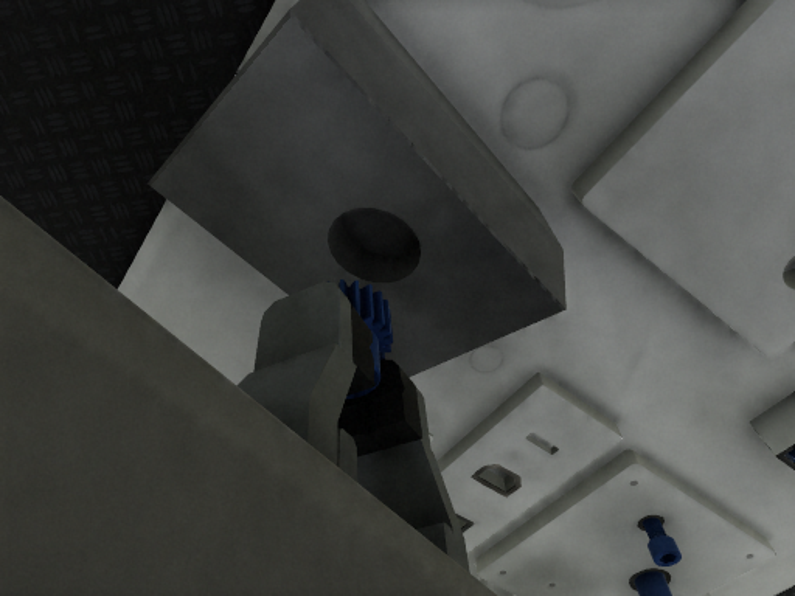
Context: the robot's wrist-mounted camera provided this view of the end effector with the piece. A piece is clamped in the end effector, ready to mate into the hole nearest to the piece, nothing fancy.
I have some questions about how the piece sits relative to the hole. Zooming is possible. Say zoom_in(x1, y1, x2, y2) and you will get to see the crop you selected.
zoom_in(250, 160, 450, 360)
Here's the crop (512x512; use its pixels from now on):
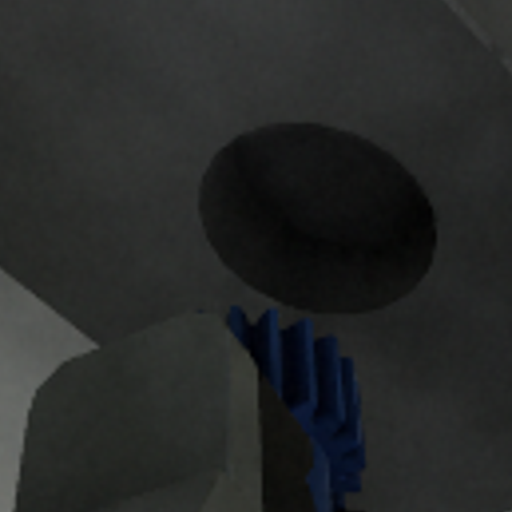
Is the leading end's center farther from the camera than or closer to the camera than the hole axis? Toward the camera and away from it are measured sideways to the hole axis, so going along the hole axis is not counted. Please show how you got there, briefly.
Leading end at [242, 389], hole at [316, 224]
Gap along the axis ≈ 18.6 mm
Pushed straight in, it lands at [287, 263]
Its miss has a component of 46.6 px farther from the camera
Scale that way ≈ 7.17 px/mm
Offset = 46.6 / 7.17 = 6.5 mm
=> farther
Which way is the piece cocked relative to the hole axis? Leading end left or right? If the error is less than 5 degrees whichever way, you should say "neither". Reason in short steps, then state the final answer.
Leading end at [242, 389]
10 mm back along its center line: [243, 470]
If it were straight, that would be at [213, 467]
The difference has a component of 28.8 px right
At about 11.1 px/mm, that's 28.8 / 11.1 = 2.6 mm
Its tail end leans asin(2.6 / 10) = 15° that way, so its leading end points left
=> left
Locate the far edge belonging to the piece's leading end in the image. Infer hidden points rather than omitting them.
[218, 462]
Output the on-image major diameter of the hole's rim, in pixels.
243
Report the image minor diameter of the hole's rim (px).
182
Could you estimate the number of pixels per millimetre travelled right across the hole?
9.8
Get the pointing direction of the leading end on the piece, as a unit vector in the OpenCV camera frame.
[-0.08, -0.72, 0.69]
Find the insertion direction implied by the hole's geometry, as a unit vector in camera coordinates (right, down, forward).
[0.19, -0.69, 0.70]
